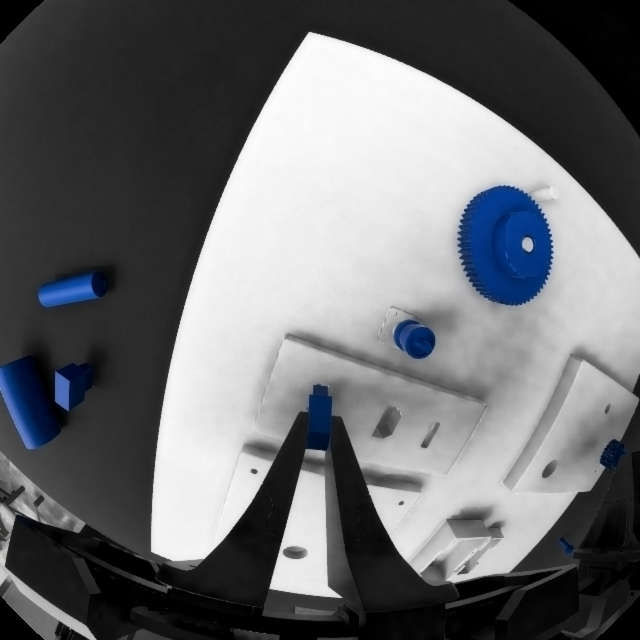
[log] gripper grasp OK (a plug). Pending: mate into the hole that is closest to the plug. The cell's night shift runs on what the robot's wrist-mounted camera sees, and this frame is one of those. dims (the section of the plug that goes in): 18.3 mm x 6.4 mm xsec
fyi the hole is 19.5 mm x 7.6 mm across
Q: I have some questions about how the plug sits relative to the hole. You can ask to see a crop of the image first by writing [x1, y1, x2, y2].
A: [250, 330, 380, 460]
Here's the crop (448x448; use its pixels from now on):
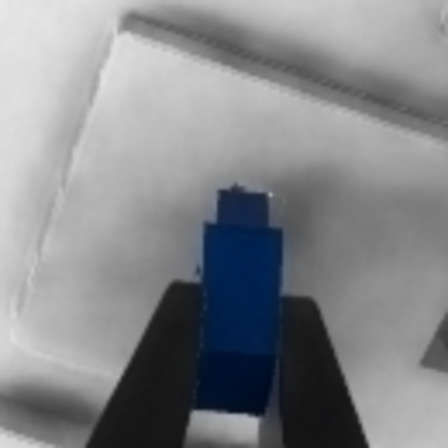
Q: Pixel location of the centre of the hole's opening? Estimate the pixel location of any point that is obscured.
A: (233, 253)
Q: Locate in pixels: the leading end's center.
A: (235, 248)
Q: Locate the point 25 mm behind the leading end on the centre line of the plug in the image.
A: (233, 377)
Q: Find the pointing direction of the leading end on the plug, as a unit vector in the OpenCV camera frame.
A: [0.01, -0.34, 0.94]
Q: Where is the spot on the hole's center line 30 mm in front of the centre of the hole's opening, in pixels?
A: (246, 374)
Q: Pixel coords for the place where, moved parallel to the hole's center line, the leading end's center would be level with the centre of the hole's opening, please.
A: (235, 240)
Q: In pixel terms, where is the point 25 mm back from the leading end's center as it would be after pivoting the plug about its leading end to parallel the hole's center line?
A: (247, 347)
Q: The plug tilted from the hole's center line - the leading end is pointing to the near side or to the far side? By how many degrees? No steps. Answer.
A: near side, 9 degrees
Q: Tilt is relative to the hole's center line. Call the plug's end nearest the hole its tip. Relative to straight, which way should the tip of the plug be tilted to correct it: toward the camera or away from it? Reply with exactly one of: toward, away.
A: away
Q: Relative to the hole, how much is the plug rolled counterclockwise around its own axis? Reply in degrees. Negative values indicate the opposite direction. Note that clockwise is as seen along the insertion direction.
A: +15
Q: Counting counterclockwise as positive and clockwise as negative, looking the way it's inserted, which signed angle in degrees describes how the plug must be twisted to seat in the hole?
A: -15°
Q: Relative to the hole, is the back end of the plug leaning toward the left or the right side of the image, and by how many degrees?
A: Toward the left side, 4 degrees
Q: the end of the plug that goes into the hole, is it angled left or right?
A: right
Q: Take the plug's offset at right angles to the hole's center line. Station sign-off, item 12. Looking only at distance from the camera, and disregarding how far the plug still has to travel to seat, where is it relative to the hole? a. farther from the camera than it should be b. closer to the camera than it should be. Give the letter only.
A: b
